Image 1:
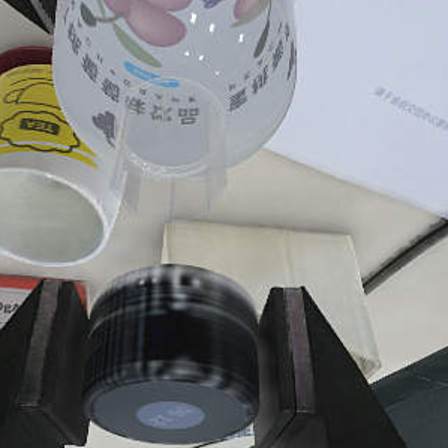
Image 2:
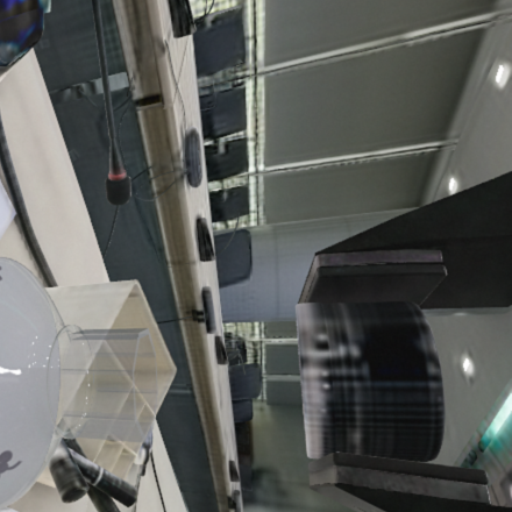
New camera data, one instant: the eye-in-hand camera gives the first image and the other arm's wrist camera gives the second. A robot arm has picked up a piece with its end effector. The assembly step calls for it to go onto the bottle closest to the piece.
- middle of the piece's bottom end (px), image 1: [174, 317]
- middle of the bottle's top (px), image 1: [167, 186]
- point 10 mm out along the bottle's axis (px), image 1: [165, 220]
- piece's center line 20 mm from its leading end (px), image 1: [170, 414]
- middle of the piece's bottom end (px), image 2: [301, 379]
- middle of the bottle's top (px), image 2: [146, 383]
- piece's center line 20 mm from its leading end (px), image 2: [420, 379]
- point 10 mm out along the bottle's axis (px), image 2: [191, 384]
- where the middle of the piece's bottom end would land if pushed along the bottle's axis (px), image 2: [149, 376]
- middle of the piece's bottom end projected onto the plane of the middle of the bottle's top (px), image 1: [178, 196]
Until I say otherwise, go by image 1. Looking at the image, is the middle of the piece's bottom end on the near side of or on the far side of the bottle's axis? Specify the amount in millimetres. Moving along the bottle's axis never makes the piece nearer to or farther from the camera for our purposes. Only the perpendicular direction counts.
far side, 3.0 mm
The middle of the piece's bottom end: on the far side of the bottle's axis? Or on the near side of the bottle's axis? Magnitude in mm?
far side, 3.0 mm
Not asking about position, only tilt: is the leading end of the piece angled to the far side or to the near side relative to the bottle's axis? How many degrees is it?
far side, 5 deg
